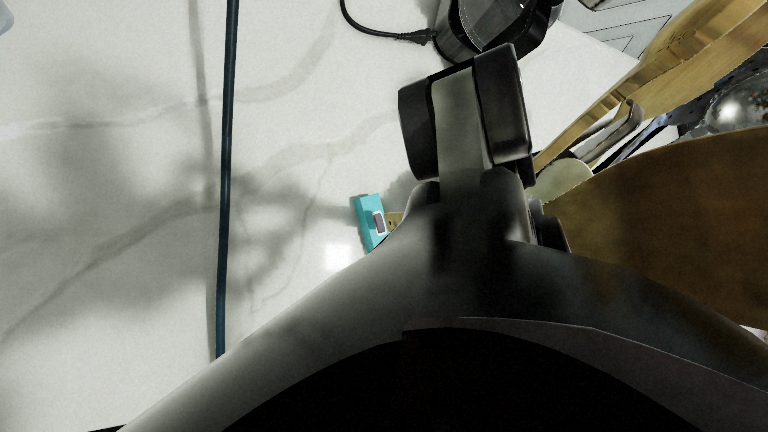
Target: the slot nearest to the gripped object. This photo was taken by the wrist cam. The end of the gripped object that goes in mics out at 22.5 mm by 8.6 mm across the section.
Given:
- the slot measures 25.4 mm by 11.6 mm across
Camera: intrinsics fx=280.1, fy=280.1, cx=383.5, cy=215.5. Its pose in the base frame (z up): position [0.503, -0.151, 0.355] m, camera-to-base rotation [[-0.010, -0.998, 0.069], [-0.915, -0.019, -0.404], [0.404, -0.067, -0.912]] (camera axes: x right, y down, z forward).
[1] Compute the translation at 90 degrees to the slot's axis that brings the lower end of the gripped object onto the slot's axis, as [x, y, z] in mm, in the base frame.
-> [-0.1, -1.5, 0.0]
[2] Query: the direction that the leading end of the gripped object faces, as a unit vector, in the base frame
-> [0.06, 0.00, -1.00]
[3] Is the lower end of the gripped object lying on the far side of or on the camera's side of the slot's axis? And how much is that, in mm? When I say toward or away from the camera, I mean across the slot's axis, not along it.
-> 1.5 mm to the camera's side
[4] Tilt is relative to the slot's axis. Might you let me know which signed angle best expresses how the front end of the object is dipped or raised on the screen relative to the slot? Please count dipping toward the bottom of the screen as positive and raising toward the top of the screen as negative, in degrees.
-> -3°
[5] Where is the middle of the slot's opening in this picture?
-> [379, 223]
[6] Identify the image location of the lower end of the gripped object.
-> [388, 221]
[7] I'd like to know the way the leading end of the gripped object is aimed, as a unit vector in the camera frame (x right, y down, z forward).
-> [-0.40, 0.01, 0.92]
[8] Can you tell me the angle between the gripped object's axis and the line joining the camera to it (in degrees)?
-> 25
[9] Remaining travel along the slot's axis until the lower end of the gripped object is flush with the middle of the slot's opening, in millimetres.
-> Can't tell exactly from this far: about 20 to 56 mm. A closer look would settle it.
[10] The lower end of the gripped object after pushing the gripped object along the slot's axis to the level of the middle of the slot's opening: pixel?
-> [378, 223]
